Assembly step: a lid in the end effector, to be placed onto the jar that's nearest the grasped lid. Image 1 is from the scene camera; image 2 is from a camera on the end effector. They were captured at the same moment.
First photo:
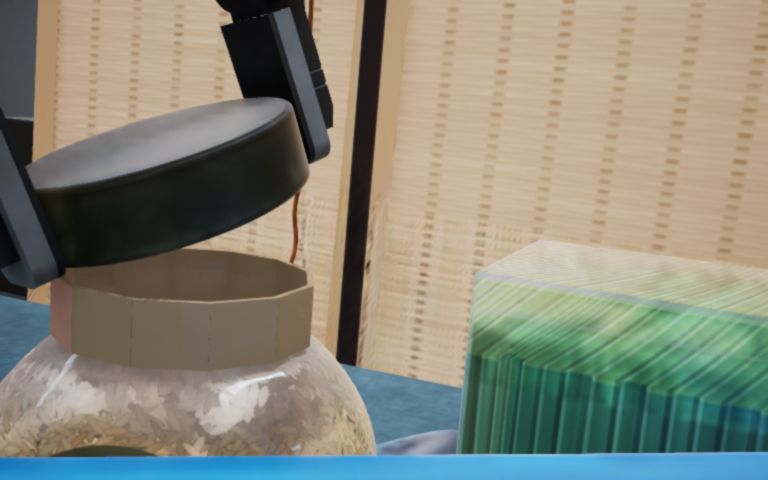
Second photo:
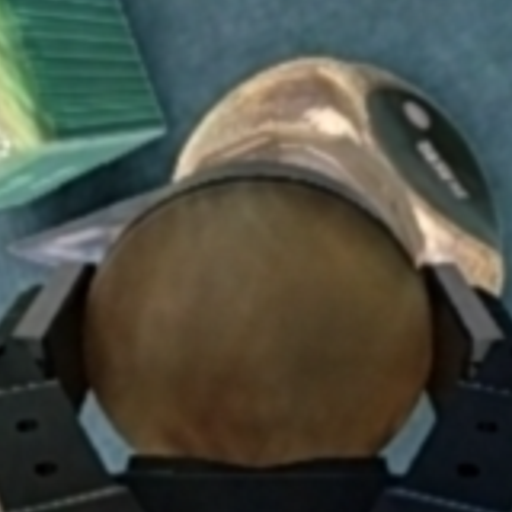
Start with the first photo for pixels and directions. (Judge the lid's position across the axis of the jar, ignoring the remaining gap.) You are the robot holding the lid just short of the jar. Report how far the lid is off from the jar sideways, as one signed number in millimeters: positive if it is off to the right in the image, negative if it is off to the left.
-3.5 mm
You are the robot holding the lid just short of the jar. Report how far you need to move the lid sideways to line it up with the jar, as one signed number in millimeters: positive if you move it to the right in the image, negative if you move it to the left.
+3.5 mm
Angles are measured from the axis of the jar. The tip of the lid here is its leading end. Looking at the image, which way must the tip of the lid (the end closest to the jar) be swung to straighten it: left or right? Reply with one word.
left
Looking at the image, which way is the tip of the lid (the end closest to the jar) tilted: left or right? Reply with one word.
right
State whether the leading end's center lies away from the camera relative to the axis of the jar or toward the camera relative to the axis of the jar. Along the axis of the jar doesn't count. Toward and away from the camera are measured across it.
Away
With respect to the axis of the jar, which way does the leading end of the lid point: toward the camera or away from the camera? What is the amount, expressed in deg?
Away, 7°
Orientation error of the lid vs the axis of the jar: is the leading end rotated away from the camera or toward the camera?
Away
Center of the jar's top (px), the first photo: (188, 271)
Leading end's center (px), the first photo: (175, 209)
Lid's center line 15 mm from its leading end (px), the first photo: (155, 148)
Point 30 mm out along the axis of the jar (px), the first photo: (193, 140)
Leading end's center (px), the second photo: (257, 318)
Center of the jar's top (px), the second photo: (281, 266)
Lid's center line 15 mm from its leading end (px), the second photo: (257, 348)
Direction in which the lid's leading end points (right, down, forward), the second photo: [0.01, -0.21, 0.98]
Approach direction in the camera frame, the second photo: [0.35, -0.13, 0.93]
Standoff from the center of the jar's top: 13.2 mm
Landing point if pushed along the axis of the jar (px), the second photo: (278, 301)
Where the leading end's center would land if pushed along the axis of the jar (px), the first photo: (173, 264)
